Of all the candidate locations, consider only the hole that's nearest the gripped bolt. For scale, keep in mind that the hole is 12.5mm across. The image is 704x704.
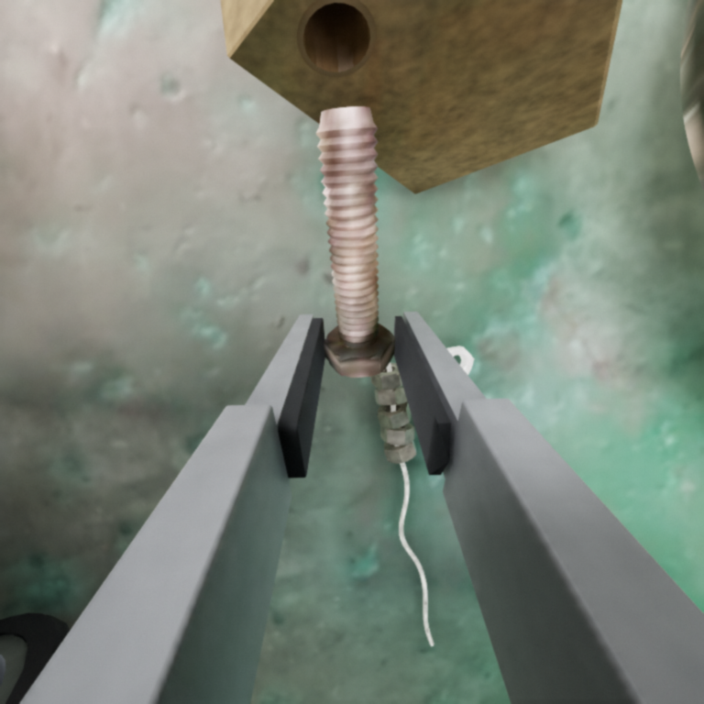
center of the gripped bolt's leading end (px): (345, 110)
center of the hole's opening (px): (337, 41)
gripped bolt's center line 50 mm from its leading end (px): (358, 337)
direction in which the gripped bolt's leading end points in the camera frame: [-0.06, -0.80, -0.60]
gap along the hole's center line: 14 mm
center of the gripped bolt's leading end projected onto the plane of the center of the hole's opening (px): (338, 21)
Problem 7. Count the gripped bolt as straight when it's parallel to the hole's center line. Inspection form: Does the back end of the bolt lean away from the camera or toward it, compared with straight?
The back end leans 30° away from the camera.
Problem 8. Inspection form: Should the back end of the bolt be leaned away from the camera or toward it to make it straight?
The back end should be leaned 30° toward the camera.
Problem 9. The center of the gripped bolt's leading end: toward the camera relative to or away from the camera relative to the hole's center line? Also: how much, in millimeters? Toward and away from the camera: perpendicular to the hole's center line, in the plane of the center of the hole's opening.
toward, 3 mm
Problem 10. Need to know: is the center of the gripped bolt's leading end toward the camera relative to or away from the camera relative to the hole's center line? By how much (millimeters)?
toward, 3 mm
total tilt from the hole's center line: 30°
